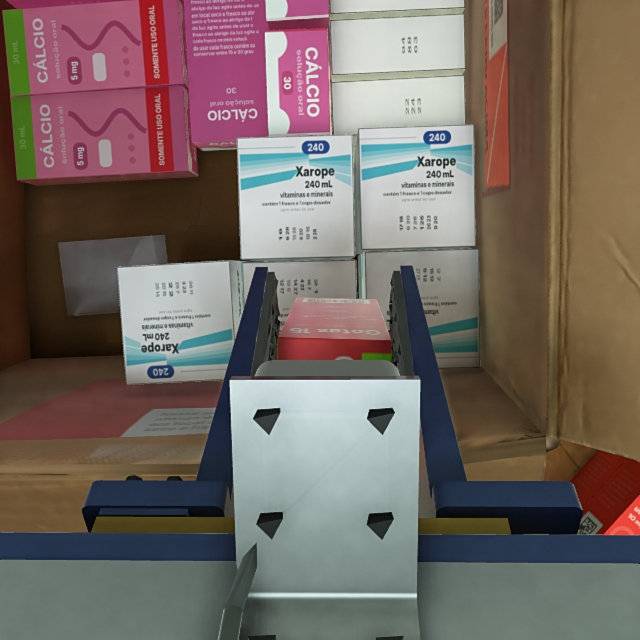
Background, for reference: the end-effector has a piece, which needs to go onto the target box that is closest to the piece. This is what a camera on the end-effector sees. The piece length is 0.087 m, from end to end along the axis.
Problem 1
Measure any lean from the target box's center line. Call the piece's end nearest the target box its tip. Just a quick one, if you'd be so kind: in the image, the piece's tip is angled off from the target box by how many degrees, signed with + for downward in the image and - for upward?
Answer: -5°
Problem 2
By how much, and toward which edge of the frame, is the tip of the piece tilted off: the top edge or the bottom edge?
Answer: 5° toward the top edge
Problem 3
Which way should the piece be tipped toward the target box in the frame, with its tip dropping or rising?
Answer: dropping
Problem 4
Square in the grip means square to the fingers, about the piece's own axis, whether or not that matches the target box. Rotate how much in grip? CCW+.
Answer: +2°
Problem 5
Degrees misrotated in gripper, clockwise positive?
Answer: +2°
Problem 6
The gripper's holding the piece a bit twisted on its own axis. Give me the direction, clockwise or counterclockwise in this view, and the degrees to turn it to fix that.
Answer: Counterclockwise, 2°
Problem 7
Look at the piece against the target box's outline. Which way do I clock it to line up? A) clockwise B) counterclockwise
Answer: B
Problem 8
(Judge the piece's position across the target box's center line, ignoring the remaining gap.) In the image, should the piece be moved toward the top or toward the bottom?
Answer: Top
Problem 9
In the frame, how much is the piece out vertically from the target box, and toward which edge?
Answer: 3.4 mm, toward the bottom edge
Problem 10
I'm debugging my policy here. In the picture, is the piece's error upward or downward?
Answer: Downward
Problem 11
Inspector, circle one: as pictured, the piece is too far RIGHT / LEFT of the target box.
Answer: Right
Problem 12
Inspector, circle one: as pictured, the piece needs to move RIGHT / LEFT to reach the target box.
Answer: Left
